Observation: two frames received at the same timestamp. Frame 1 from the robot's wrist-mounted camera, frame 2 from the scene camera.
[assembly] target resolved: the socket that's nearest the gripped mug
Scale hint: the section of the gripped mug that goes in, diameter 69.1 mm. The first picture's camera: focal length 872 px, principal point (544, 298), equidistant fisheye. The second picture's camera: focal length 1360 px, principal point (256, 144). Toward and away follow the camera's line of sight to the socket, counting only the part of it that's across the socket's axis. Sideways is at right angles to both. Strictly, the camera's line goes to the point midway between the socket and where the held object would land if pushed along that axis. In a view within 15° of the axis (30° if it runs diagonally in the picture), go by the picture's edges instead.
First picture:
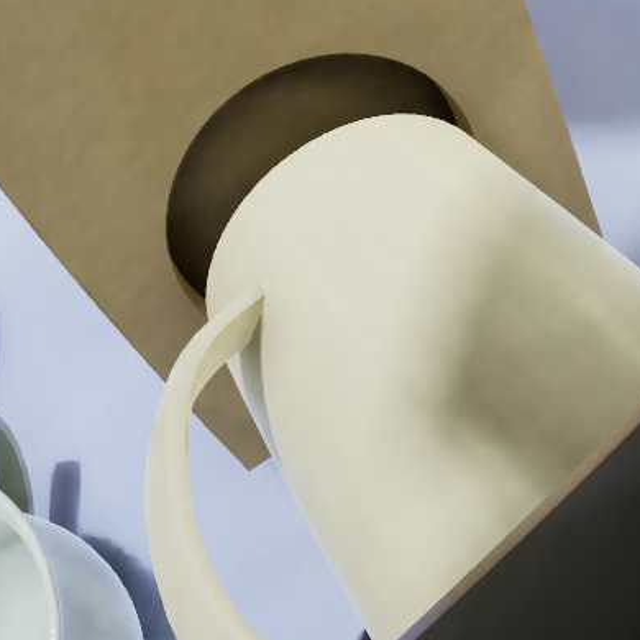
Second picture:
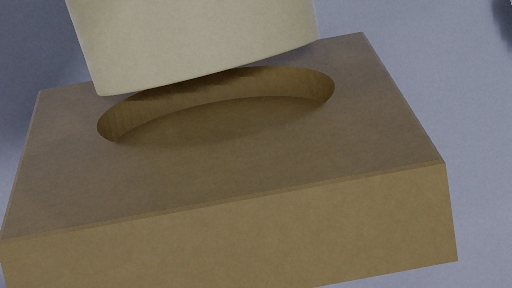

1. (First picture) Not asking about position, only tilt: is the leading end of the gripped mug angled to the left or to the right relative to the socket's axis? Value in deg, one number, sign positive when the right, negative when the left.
-4
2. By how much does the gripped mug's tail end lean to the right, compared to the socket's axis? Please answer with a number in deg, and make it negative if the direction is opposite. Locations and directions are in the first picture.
4
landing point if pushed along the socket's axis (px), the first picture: (342, 234)
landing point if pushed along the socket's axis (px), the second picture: (214, 97)
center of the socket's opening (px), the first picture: (330, 213)
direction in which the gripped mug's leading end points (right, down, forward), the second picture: [0.25, 0.96, 0.13]
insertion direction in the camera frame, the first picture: [-0.49, -0.53, 0.69]
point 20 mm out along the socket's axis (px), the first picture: (362, 260)
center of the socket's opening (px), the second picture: (215, 103)
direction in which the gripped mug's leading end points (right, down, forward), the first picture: [-0.60, -0.61, 0.52]
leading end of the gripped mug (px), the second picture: (209, 65)
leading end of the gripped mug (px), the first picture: (358, 257)
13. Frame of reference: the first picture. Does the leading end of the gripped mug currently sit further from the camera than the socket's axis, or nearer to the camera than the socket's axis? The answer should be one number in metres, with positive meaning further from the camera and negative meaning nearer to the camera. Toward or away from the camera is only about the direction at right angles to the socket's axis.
0.0064
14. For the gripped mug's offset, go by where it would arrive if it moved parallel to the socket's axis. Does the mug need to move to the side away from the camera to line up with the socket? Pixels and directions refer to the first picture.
No
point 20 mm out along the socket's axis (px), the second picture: (203, 38)
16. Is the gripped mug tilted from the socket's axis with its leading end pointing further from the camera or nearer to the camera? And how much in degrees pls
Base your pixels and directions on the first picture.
nearer, 12°
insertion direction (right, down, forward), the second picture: [0.16, 0.93, 0.32]
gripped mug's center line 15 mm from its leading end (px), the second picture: (196, 16)
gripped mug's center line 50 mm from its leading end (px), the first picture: (494, 424)
